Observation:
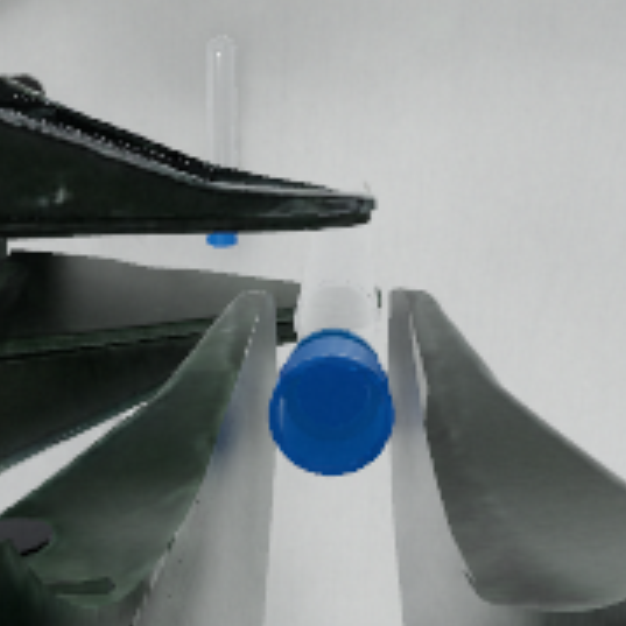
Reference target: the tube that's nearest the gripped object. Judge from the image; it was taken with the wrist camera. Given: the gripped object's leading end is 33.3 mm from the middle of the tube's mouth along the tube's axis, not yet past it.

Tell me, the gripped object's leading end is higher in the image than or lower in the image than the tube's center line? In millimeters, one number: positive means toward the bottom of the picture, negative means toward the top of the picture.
-2
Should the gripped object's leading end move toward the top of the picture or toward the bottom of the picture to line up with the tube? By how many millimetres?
Down, 2 mm
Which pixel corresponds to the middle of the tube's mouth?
(336, 321)
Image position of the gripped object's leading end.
(333, 370)
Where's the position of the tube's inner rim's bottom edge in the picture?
(336, 360)
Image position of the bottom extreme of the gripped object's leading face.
(333, 416)
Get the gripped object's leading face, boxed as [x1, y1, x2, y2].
[286, 324, 381, 416]
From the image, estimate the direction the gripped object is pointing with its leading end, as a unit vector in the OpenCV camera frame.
[0.01, -0.17, 0.98]
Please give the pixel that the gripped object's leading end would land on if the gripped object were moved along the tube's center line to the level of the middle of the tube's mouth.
(337, 305)
